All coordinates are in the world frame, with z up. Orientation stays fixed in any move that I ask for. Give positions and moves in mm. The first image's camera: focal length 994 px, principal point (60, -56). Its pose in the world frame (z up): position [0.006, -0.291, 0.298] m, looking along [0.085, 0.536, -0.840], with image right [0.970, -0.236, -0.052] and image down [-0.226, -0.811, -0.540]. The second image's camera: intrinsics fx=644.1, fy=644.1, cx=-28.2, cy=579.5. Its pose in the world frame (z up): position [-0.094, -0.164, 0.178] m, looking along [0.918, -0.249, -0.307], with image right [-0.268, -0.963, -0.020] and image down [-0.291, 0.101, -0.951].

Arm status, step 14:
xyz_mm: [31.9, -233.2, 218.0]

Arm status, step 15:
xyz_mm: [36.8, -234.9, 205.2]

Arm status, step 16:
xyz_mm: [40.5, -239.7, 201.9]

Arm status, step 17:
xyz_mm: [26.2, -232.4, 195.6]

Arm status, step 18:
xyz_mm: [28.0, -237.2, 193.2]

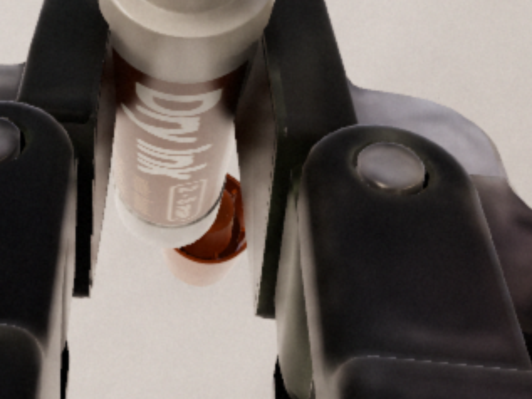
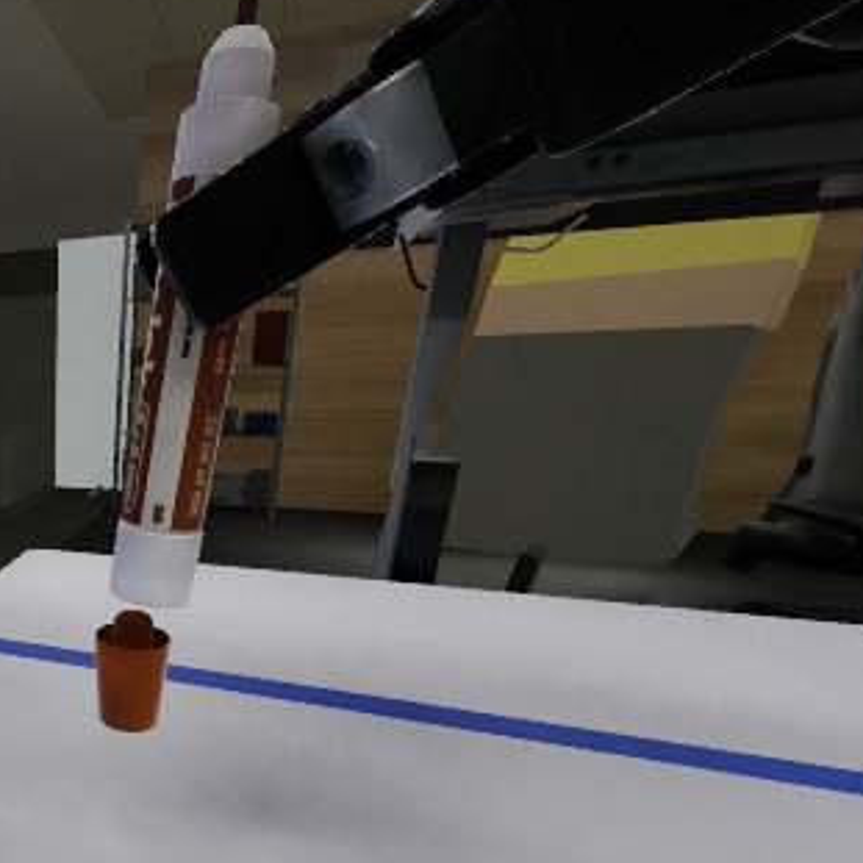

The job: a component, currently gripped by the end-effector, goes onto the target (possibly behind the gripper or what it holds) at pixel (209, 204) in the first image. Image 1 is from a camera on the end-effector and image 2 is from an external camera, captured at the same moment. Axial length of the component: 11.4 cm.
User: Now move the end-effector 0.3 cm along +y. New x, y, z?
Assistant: [28.0, -234.2, 193.2]
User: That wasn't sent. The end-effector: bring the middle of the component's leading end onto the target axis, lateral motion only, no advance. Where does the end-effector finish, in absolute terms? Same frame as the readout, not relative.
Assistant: [35.9, -238.3, 193.2]
